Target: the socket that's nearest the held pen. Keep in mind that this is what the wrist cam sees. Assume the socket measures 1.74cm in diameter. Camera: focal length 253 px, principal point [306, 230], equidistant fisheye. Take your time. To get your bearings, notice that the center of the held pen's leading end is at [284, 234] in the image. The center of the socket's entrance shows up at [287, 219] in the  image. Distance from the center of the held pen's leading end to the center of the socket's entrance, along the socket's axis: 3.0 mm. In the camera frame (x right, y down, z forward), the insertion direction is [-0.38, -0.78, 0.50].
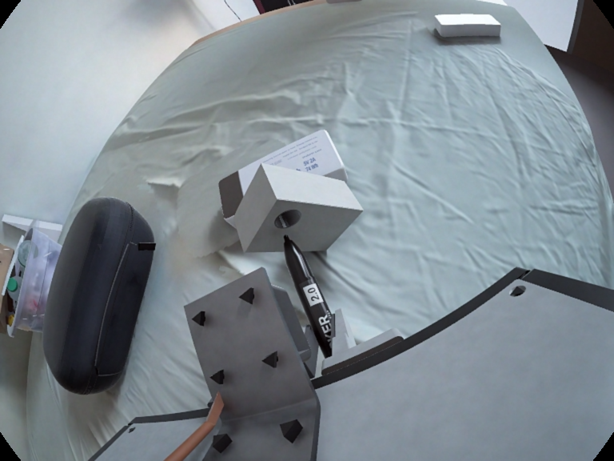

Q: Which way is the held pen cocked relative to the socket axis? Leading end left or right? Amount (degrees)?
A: 1 degree right
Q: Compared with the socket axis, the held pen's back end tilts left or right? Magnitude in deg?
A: 1 degree left
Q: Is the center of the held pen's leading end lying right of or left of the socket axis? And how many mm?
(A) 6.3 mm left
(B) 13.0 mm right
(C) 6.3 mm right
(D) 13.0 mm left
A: A
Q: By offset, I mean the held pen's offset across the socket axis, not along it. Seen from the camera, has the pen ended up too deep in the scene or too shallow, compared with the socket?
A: Too deep
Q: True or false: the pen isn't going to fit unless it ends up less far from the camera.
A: True
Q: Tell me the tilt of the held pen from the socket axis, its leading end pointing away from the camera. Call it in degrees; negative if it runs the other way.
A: -3
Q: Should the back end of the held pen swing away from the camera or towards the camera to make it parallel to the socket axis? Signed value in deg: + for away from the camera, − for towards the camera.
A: -3
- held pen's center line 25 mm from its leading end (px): [297, 265]
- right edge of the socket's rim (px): [299, 214]
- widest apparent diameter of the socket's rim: 26 px
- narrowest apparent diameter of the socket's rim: 14 px
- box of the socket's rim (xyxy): [275, 210, 299, 227]
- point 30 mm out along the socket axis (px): [304, 255]
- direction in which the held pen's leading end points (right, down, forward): [-0.38, -0.81, 0.45]
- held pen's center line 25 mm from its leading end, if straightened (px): [297, 264]
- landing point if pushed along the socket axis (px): [283, 231]
